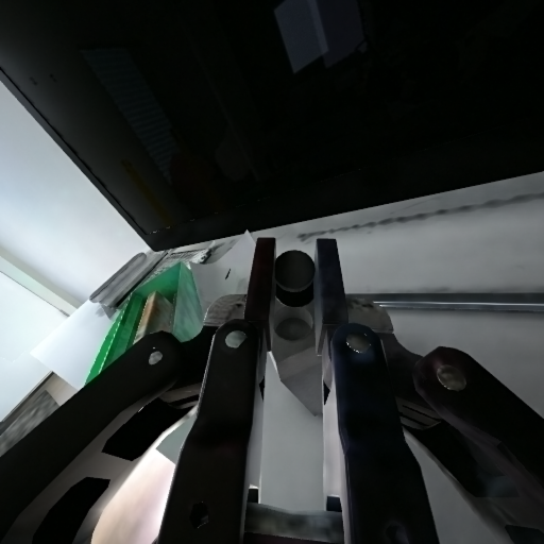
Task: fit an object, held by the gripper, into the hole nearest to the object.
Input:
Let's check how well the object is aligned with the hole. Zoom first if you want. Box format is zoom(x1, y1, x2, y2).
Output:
zoom(220, 230, 370, 380)
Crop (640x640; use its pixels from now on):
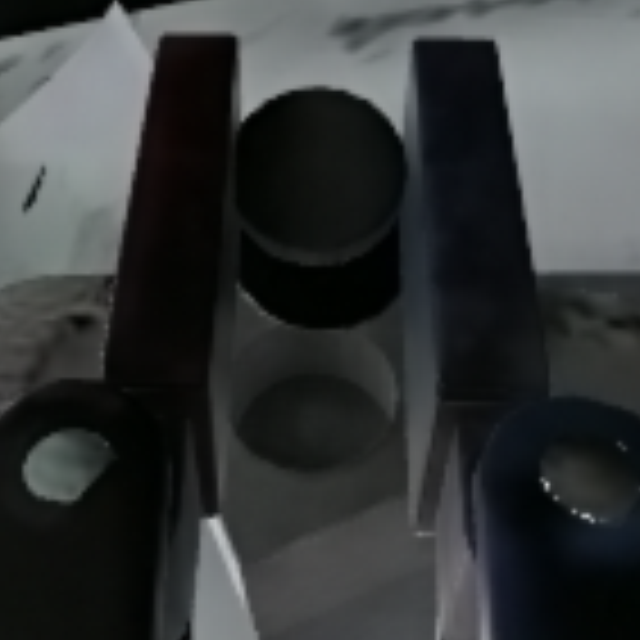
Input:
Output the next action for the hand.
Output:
Tilt the object's back end 19° away from the viewer, pivoting on its leading end. Shift the object 2.7 mm to the left and 2.7 mm toward the viewer. Then guide it straight in.
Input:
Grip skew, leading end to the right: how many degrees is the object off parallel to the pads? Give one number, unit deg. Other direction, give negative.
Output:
+3
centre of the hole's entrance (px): [309, 391]
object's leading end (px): [321, 245]
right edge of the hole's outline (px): [397, 386]
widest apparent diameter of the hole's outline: 173 px
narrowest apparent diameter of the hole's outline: 151 px
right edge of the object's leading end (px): [416, 238]
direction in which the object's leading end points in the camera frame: [0.12, 0.39, 0.91]
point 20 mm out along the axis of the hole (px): [301, 300]
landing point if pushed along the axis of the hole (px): [329, 371]
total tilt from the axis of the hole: 19°
